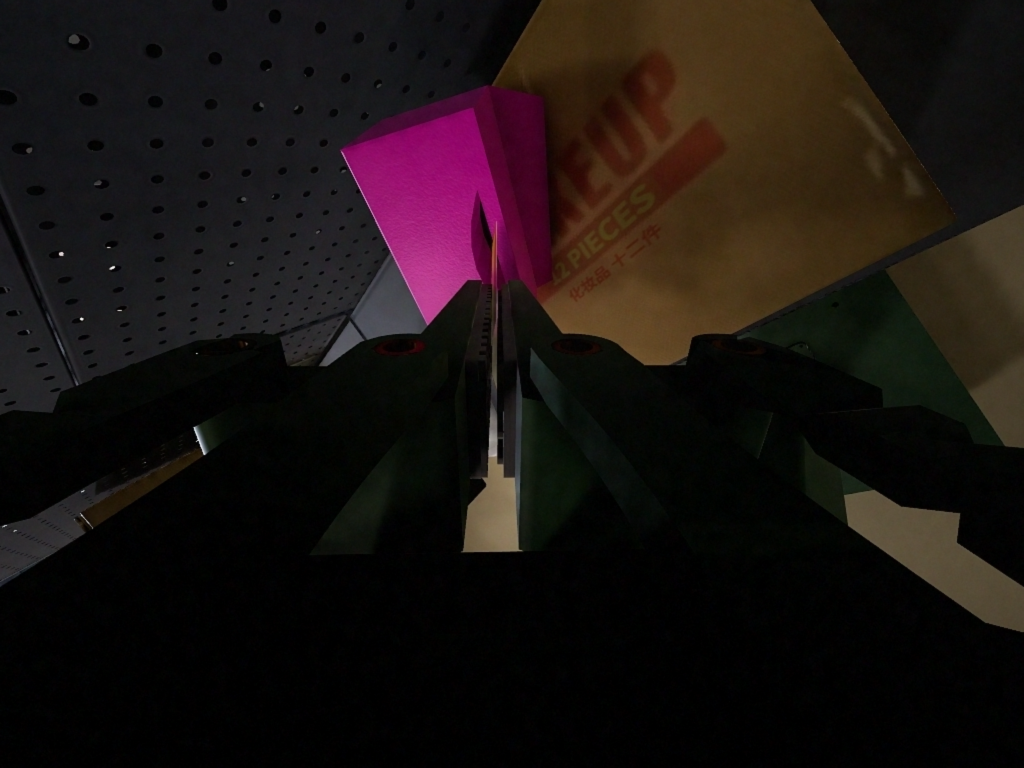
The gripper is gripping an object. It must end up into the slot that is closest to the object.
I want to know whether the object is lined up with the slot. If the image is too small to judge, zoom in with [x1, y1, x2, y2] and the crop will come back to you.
[340, 110, 660, 430]
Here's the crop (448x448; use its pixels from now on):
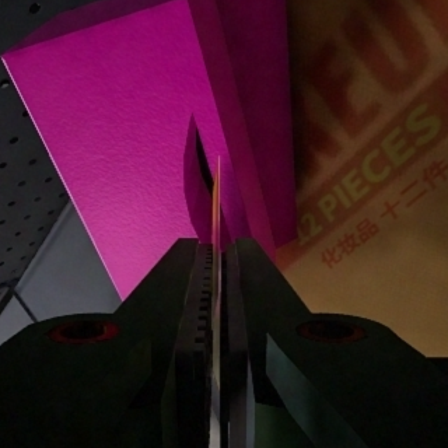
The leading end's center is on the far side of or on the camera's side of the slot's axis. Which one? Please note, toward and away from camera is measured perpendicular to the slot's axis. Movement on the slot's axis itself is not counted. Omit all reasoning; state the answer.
far side
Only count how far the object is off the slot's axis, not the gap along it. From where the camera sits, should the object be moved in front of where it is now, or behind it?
in front
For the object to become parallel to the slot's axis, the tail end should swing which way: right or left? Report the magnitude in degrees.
left, 5°
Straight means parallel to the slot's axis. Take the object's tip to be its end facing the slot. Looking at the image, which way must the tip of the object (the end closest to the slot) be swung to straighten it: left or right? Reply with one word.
right
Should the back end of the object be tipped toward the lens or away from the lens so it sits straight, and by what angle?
Toward the lens, 5°
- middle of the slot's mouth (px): (207, 218)
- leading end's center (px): (232, 244)
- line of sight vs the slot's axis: 28°
